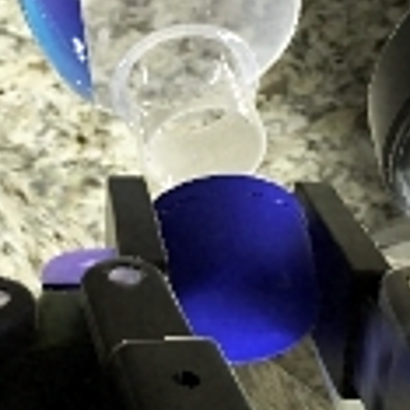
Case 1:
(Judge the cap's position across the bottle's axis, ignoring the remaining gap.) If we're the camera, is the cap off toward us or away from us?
away from us

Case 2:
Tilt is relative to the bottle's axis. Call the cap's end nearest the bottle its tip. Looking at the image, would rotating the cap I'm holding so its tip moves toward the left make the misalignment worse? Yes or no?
No

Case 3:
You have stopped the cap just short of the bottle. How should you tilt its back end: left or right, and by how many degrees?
Right, 6°

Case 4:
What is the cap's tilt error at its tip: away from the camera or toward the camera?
The tip is off by 4° toward the camera.
